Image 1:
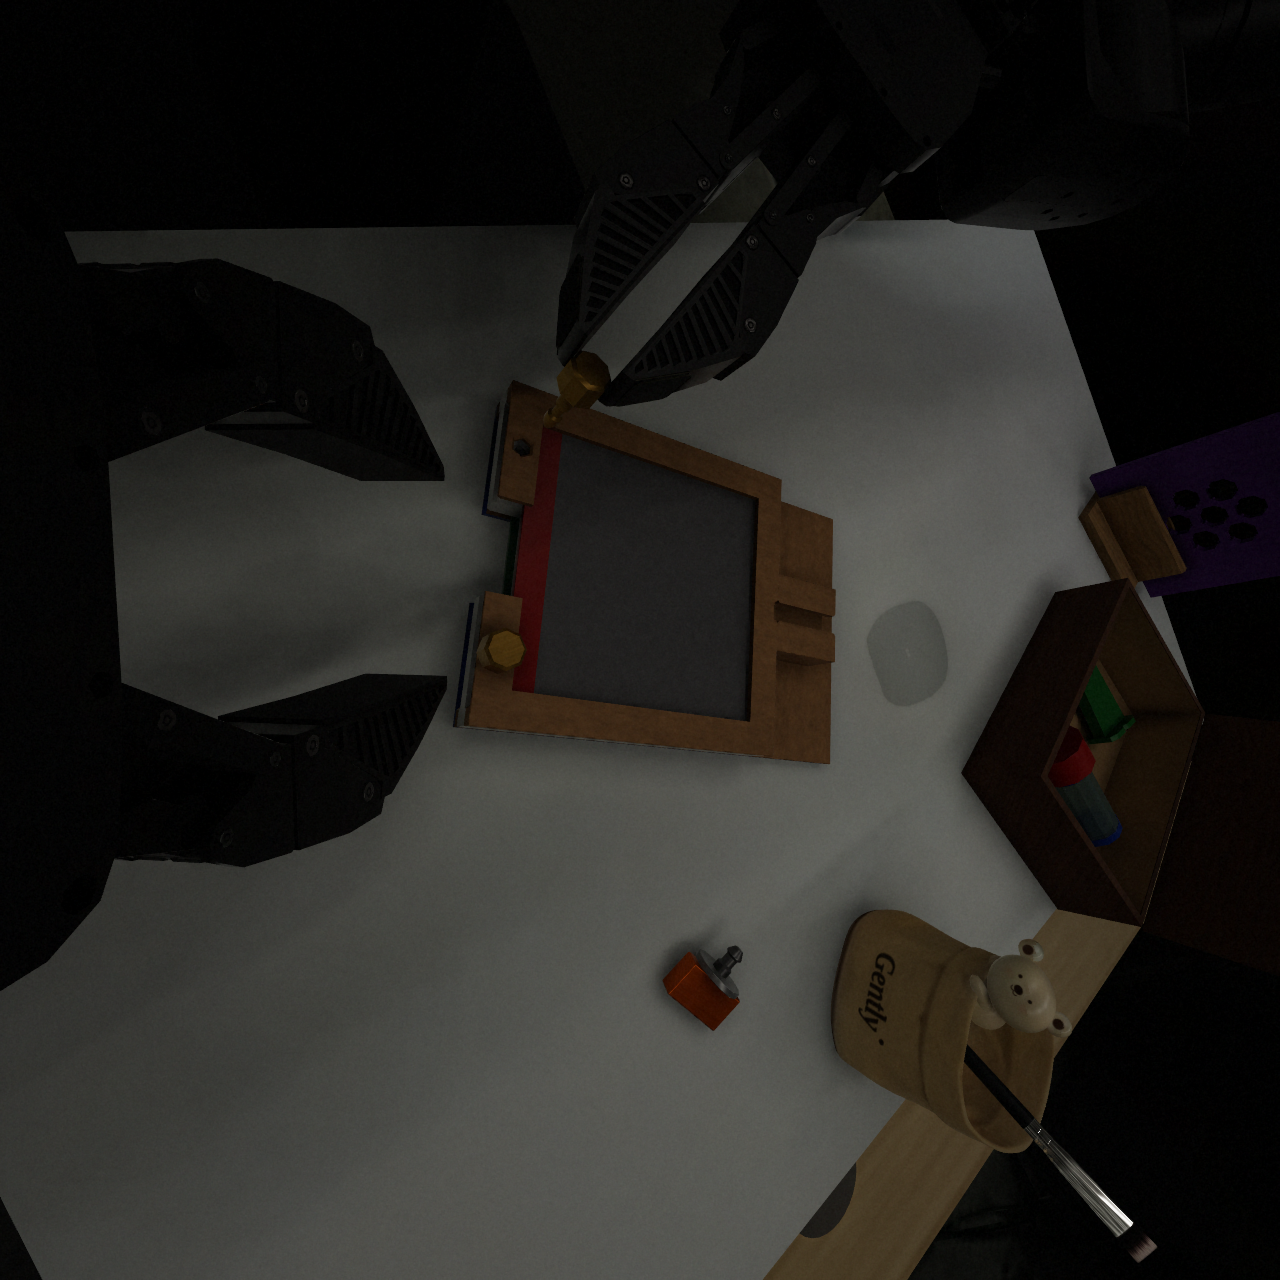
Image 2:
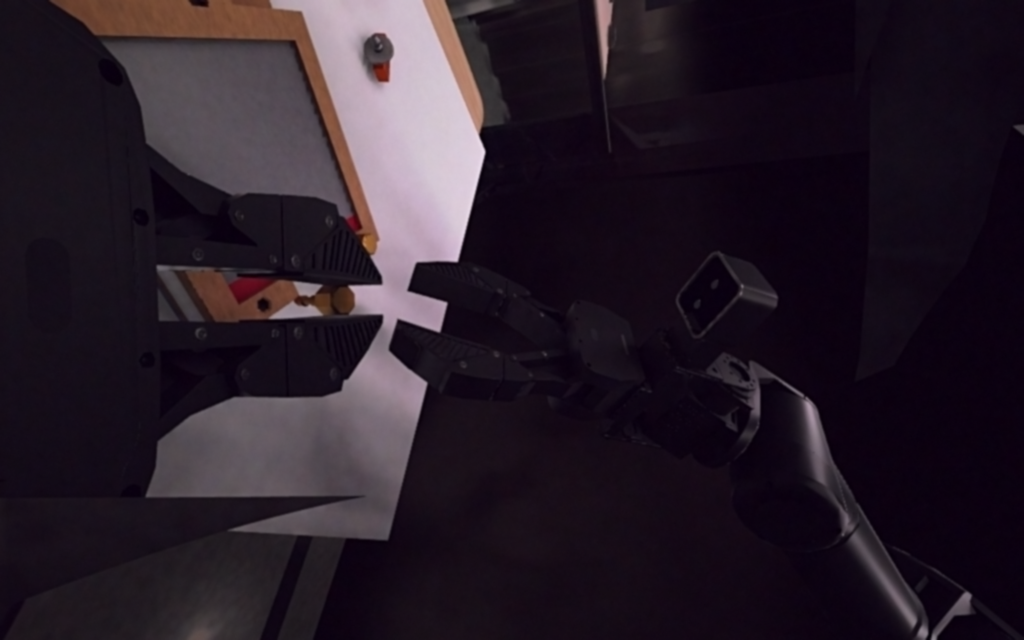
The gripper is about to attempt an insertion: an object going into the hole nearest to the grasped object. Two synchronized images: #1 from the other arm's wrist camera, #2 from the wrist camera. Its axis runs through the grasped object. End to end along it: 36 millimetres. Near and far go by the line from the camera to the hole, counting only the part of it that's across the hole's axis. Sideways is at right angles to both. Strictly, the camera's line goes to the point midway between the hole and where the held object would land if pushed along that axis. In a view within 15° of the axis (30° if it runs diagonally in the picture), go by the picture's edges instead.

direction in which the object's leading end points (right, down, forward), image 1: [-0.56, 0.25, 0.79]
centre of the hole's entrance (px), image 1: (522, 446)
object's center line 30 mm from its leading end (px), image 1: (584, 380)

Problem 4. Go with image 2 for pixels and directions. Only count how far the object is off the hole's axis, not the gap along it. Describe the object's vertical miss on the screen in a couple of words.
Too far up

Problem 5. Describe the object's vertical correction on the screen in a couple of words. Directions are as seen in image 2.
Move it down
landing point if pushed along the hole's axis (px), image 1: (526, 448)

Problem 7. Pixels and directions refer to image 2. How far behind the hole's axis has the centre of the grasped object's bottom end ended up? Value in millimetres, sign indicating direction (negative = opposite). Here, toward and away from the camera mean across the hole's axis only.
-0.3
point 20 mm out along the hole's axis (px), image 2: (292, 304)
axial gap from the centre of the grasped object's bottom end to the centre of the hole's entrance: 22.3 mm
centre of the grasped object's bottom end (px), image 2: (295, 301)

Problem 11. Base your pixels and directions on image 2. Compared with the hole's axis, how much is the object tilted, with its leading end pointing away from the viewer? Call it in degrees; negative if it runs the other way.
8

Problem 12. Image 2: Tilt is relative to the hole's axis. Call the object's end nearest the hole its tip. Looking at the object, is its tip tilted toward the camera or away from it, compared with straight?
away

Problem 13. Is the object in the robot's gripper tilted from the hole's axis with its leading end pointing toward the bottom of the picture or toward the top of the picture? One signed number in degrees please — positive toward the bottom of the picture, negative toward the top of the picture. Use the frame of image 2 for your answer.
0
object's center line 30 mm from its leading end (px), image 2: (335, 300)
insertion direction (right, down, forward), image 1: [-0.49, 0.14, 0.86]
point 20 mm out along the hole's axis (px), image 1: (539, 424)
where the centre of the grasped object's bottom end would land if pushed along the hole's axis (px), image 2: (263, 301)
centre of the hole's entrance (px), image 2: (264, 305)
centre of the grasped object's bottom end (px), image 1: (546, 425)

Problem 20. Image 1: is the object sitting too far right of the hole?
yes

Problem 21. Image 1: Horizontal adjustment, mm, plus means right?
-2.0 mm
